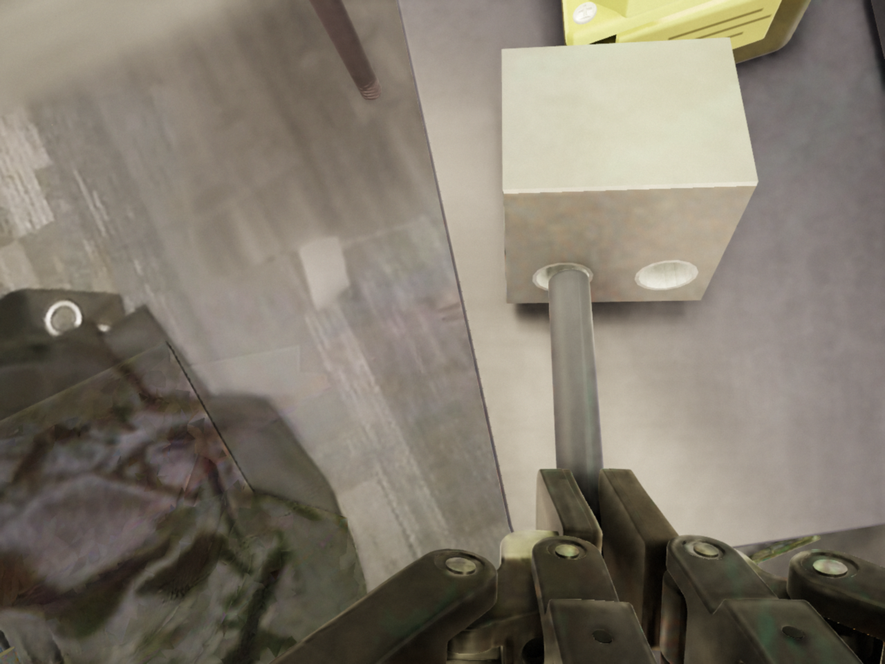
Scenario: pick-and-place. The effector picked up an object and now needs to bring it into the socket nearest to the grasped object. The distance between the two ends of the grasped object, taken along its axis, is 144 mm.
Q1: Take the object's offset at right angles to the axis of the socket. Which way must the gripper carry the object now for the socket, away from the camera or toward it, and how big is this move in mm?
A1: Away from the camera, 2 mm.

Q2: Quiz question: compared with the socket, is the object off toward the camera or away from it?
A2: Toward it

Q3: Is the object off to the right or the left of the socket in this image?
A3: The right

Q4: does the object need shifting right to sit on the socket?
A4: no
